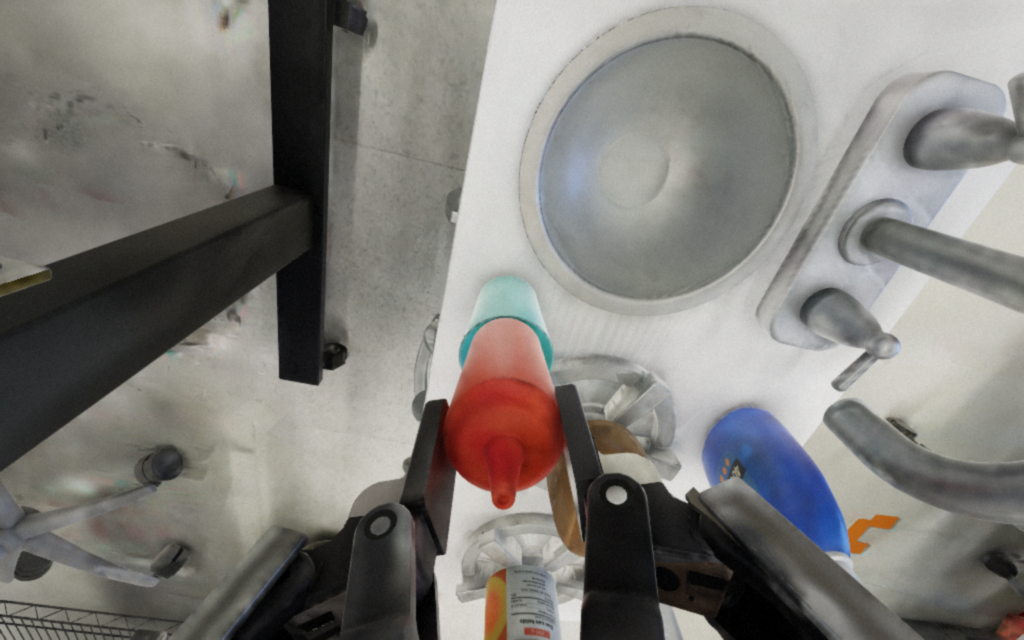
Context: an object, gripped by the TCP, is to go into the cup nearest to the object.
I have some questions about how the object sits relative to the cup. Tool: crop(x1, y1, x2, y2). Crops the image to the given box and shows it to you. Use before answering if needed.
crop(320, 100, 860, 640)
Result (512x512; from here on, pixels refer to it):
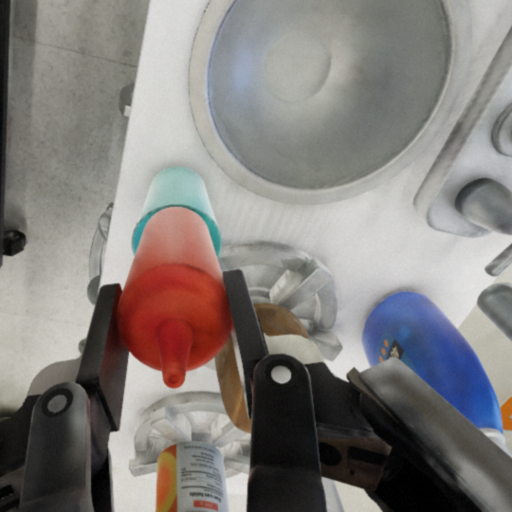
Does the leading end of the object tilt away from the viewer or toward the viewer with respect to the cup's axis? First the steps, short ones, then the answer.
Leading end at (176, 238)
50 mm back along its center line: (175, 275)
If it were straight, that would be at (174, 305)
The difference has a component of 26.6 px toward the viewer
At about 2.02 px/mm, that's 26.6 / 2.02 = 13.2 mm
Its back end leans asin(13.2 / 50) = 15° that way, so its leading end points away from the viewer
So: away
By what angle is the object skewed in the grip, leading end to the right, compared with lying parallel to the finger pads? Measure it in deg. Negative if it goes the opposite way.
-1
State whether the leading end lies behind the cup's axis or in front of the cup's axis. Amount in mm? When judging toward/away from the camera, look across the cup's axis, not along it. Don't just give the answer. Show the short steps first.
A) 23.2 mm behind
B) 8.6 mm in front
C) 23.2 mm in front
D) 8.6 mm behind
Leading end at (176, 238), cup at (176, 245)
Gap along the axis ≈ 7.1 mm
Pushed straight in, it lands at (176, 231)
Its miss has a component of 13.7 px toward the viewer
Scale that way ≈ 1.6 px/mm
Offset = 13.7 / 1.6 = 8.6 mm
So: B
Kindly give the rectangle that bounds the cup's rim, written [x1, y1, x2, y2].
[133, 206, 220, 279]
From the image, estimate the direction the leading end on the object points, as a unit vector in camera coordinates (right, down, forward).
[-0.01, -0.21, 0.98]
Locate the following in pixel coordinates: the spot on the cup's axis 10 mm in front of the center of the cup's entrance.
(176, 255)
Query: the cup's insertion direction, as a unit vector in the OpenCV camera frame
[0.00, -0.46, 0.89]
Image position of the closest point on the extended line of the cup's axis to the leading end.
(176, 252)
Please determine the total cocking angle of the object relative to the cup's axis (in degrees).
15°
